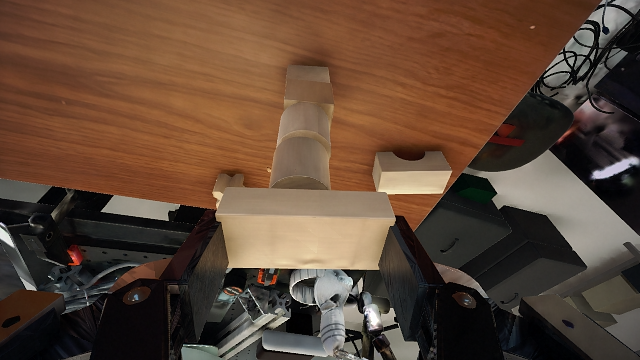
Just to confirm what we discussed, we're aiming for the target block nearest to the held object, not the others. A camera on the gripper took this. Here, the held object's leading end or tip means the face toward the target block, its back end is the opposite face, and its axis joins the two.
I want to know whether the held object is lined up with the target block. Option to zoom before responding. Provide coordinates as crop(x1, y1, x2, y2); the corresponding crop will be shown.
crop(180, 100, 440, 360)
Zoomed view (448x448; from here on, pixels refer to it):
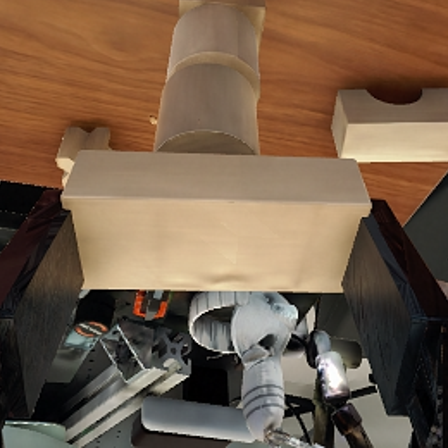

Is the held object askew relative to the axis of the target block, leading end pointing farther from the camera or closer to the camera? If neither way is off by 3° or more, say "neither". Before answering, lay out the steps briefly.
Leading end at (217, 200)
10 mm back along its center line: (217, 232)
If it were straight, that would be at (217, 235)
The difference has a component of 3.0 px closer to the camera
At about 2.73 px/mm, that's 3.0 / 2.73 = 1.1 mm
Its back end leans asin(1.1 / 10) = 6° that way, so its leading end points farther from the camera
Answer: farther

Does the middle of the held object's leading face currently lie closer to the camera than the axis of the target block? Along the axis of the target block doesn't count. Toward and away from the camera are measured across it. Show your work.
Leading end at (217, 200), target block at (206, 171)
Gap along the axis ≈ 13.2 mm
Pushed straight on, it lands at (218, 160)
Its miss has a component of 11.8 px closer to the camera
Scale that way ≈ 2.69 px/mm
Offset = 11.8 / 2.69 = 4.4 mm
Answer: yes
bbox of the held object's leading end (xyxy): [78, 147, 356, 243]
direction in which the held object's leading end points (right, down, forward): [-0.03, -0.60, 0.80]
